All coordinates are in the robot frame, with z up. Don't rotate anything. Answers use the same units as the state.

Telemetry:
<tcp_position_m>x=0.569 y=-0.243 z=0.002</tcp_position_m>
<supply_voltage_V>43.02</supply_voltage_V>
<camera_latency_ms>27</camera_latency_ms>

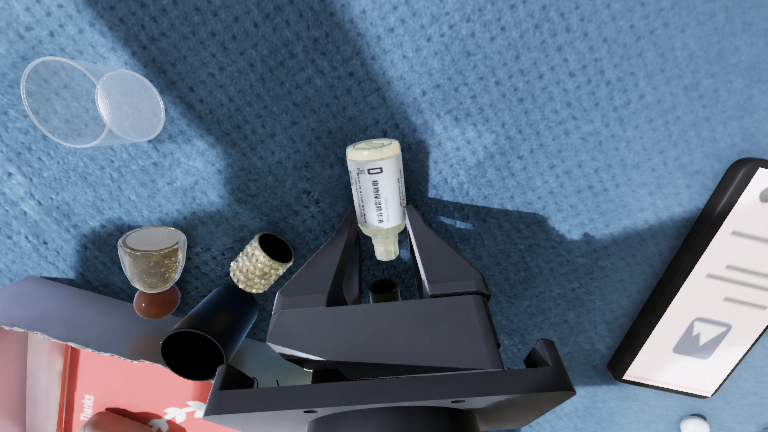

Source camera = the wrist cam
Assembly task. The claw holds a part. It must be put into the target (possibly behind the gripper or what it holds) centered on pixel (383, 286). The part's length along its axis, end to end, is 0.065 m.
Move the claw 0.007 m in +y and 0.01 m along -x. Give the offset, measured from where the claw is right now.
x=-0.010 y=0.007 z=0.000
